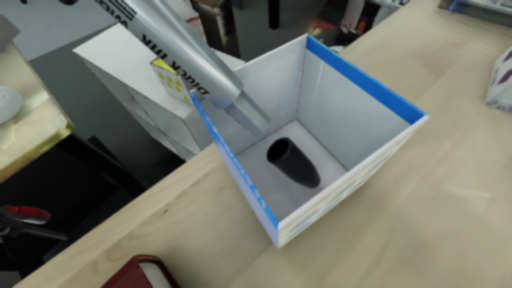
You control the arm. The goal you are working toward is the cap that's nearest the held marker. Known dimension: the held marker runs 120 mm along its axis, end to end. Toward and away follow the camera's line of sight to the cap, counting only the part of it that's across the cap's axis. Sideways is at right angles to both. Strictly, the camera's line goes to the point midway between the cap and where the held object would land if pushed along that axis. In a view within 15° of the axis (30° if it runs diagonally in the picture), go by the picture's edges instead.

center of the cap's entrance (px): (278, 149)
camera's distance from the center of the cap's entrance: 14.7 cm
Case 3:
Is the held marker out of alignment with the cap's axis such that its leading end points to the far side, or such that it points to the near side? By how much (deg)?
0°
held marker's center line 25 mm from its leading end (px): (234, 101)
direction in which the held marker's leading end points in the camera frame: [0.64, 0.56, 0.52]
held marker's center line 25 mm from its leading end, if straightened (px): (234, 101)
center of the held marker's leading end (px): (261, 127)
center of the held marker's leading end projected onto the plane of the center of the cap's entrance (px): (281, 146)
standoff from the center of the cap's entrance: 22.7 mm
